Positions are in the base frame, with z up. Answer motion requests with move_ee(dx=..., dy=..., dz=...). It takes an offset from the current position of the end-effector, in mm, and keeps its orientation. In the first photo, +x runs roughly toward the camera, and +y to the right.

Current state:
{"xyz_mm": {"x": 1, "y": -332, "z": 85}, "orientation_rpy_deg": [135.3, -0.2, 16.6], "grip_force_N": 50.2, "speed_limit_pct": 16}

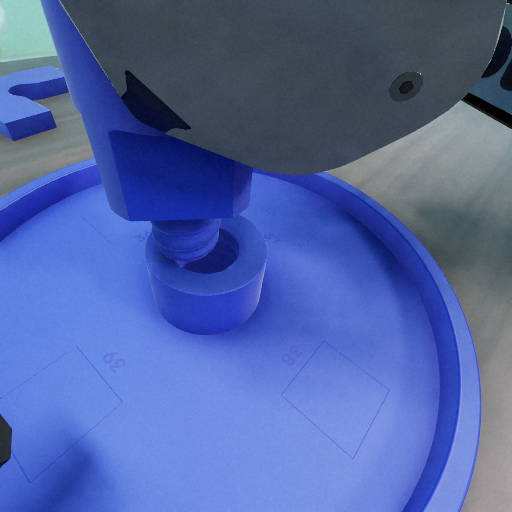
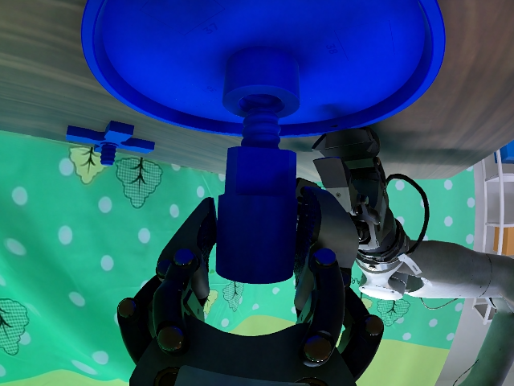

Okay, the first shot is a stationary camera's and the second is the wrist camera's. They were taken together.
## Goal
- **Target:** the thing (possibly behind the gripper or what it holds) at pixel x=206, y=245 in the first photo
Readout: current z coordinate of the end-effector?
85

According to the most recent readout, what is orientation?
[135.3, -0.2, 16.6]

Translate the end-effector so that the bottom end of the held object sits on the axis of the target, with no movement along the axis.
move_ee(dx=-2, dy=7, dz=0)
